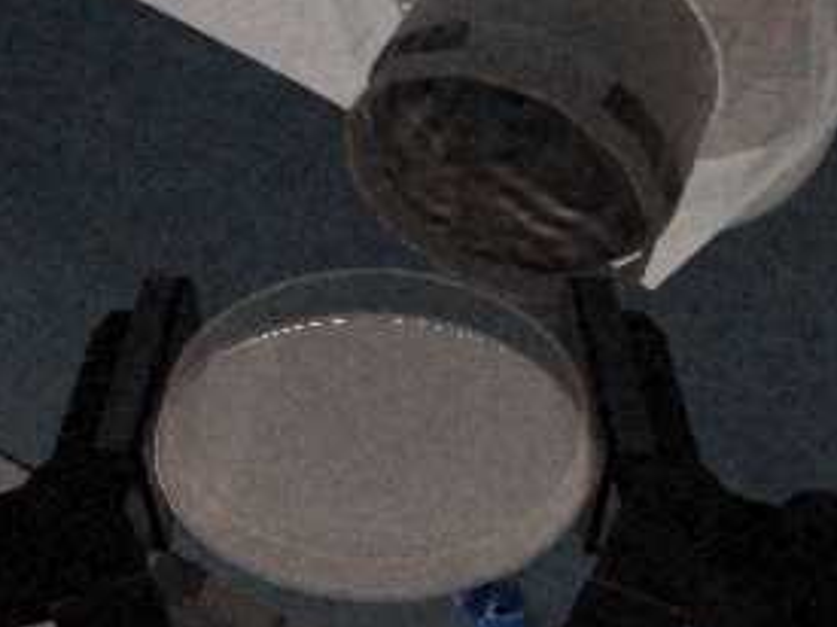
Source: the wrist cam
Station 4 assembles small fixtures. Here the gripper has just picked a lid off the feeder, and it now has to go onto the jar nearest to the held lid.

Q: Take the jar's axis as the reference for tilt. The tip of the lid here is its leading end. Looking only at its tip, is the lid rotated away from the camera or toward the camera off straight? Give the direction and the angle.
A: Away from the camera, 22°

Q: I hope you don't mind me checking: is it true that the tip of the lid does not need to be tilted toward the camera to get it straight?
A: No

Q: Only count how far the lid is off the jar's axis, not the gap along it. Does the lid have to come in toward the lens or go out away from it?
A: in

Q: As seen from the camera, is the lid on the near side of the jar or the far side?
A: far

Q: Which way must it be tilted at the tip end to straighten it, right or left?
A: right

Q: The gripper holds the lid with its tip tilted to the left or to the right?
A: The tip is tilted to the left.
